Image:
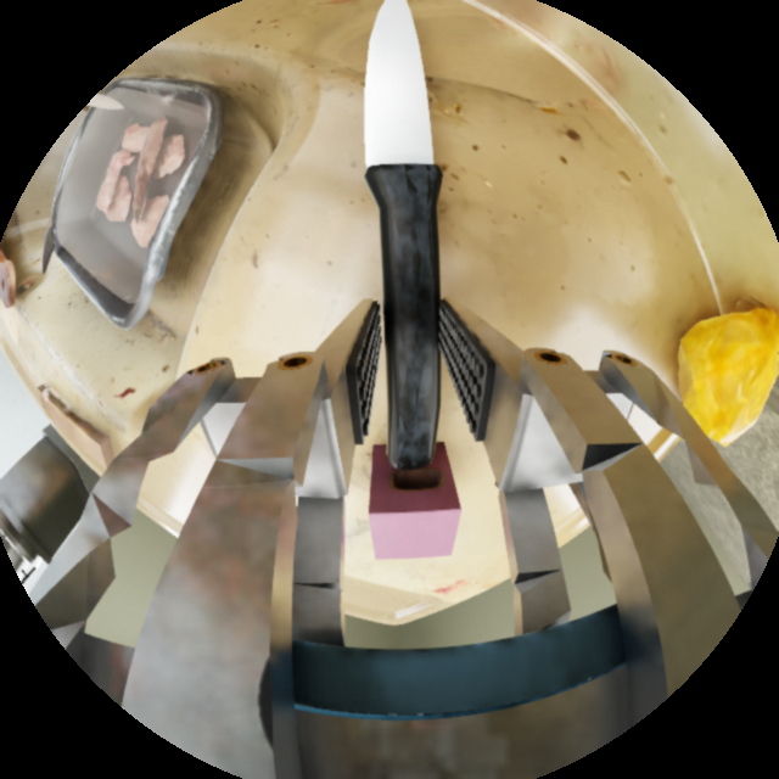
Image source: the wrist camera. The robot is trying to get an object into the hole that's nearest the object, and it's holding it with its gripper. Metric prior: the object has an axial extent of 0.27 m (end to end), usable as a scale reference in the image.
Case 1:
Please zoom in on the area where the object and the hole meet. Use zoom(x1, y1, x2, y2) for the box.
zoom(260, 260, 550, 550)
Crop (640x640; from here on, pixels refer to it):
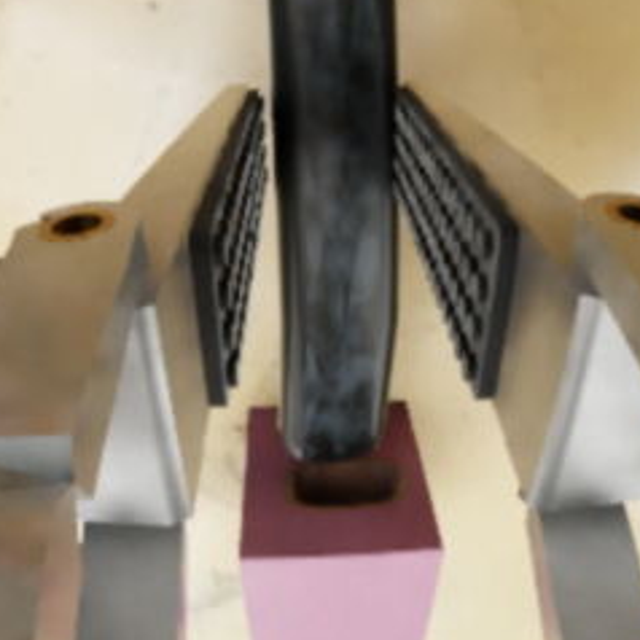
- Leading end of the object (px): (331, 451)
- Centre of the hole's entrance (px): (346, 483)
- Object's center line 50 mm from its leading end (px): (332, 276)
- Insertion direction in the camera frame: [0.04, 0.89, 0.45]
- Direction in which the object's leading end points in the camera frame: [0.04, 0.88, 0.47]
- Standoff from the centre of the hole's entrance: 3.4 mm
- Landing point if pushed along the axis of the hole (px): (331, 461)
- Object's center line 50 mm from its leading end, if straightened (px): (330, 274)
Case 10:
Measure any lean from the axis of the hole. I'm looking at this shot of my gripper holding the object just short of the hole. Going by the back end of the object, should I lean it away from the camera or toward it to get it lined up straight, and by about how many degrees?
Away from the camera, 2°
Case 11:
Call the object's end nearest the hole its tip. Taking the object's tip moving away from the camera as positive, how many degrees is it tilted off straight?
2°
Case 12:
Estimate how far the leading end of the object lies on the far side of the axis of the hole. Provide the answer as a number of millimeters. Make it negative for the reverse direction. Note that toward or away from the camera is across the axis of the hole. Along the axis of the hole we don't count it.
8.1
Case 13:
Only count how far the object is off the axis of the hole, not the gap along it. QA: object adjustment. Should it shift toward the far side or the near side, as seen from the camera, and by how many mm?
Near side, 8.1 mm
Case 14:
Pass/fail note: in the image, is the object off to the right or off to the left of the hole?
Off to the left
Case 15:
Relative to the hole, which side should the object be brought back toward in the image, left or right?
Right
